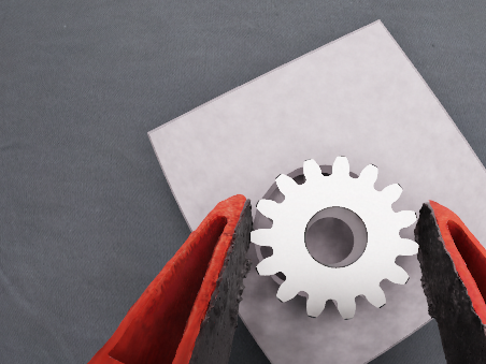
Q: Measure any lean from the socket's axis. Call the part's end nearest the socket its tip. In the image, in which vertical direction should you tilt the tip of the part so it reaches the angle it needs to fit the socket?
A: Up

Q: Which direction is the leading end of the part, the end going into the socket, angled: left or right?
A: right

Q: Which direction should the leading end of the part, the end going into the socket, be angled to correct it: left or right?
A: left

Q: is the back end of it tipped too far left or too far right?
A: left

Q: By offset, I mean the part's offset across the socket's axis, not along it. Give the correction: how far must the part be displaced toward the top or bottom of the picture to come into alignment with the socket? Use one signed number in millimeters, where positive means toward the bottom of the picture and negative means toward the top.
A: -2.9 mm

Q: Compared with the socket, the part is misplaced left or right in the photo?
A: Right

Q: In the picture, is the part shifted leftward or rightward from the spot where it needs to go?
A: It's shifted rightward.

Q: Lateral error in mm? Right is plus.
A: 1.9 mm
